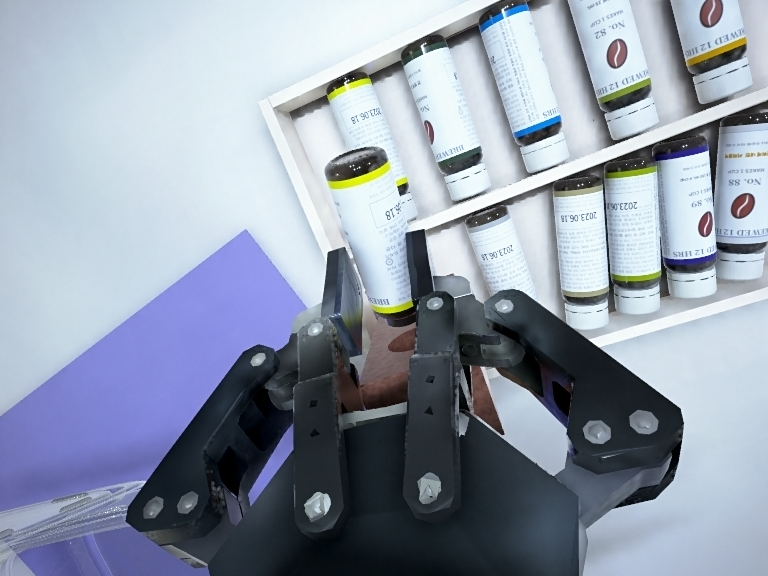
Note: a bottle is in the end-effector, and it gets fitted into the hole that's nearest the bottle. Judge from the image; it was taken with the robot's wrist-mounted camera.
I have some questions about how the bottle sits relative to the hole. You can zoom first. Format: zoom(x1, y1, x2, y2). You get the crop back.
zoom(240, 130, 550, 440)
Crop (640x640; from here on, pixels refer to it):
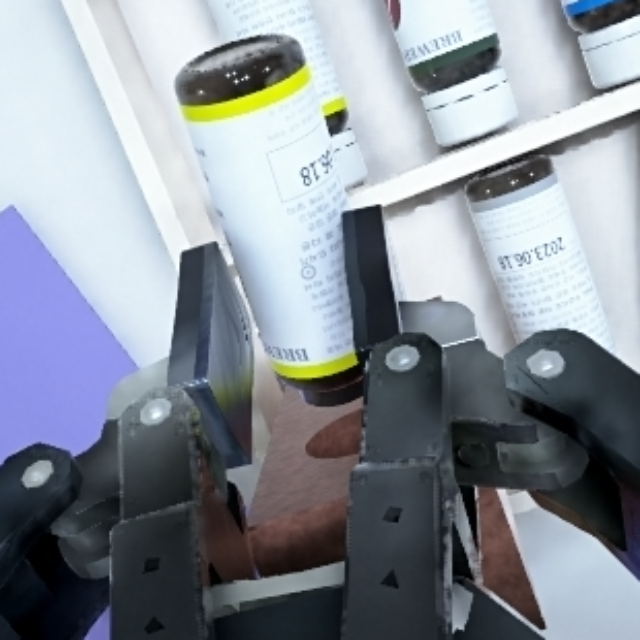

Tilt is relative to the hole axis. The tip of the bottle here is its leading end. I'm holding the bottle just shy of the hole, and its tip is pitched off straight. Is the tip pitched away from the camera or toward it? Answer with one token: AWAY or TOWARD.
AWAY

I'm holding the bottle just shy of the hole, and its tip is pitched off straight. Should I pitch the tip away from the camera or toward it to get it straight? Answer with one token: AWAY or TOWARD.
TOWARD

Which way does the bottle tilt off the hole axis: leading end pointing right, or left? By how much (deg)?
left, 3°

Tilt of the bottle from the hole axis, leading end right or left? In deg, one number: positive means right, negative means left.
-3

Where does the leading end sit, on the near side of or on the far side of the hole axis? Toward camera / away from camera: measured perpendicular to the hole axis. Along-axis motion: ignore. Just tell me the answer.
far side

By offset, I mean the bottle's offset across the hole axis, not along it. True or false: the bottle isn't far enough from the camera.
False
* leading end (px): (339, 383)
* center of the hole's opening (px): (367, 426)
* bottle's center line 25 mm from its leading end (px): (304, 276)
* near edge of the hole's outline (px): (376, 447)
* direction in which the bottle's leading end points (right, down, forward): [0.28, 0.84, 0.46]
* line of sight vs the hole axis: 72°
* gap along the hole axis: 9 mm
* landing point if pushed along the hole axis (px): (354, 422)
